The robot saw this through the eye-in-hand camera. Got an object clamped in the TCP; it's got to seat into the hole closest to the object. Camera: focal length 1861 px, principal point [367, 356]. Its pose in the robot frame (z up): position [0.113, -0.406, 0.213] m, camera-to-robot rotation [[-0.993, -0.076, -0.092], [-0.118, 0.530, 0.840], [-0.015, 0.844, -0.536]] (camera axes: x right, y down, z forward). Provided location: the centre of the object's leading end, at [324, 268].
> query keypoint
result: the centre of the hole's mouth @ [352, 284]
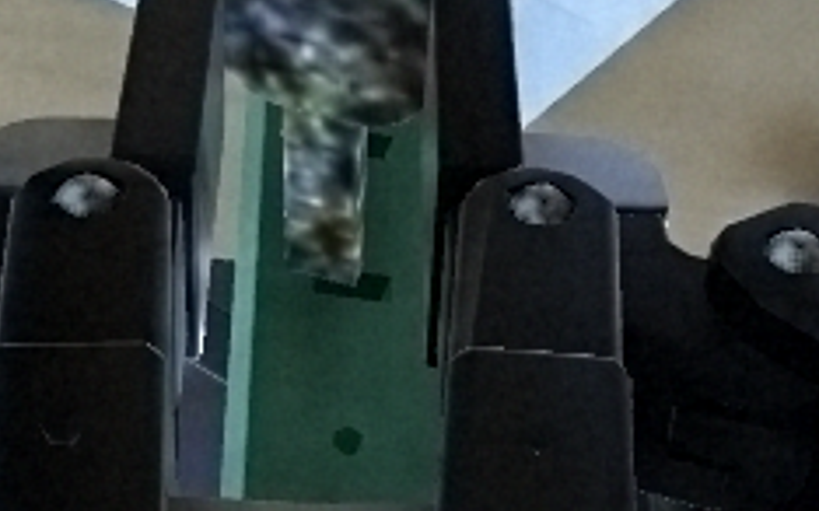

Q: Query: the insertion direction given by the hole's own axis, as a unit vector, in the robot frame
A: [0.10, 0.99, 0.00]

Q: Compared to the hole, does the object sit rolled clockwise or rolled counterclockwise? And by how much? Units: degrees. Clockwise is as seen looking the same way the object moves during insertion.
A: 15 degrees clockwise

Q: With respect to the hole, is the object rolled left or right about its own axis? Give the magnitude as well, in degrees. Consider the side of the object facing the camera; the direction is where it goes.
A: 15 degrees left

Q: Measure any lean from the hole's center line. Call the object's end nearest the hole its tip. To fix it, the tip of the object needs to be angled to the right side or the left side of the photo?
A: It needs to be angled to the left side.

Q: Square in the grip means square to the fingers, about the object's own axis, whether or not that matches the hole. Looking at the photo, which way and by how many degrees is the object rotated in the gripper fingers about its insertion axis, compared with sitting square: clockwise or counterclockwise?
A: clockwise, 14°

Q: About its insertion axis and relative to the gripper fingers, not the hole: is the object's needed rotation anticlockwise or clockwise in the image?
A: anticlockwise

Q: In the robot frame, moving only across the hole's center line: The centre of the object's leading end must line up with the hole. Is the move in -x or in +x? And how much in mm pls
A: 4.0 mm -x

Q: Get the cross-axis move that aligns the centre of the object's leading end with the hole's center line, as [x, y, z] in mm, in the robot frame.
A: [-4.0, 0.4, -0.2]

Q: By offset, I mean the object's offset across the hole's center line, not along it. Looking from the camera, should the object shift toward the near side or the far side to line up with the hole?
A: Far side

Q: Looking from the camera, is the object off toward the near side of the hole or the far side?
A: Near side
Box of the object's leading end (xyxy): [285, 249, 362, 287]
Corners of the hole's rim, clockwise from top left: [313, 265], [391, 276], [391, 303], [312, 292]
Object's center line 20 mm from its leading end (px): [325, 159]
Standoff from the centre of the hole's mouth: 2.7 mm
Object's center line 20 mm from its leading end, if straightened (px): [361, 163]
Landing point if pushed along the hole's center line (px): [319, 280]
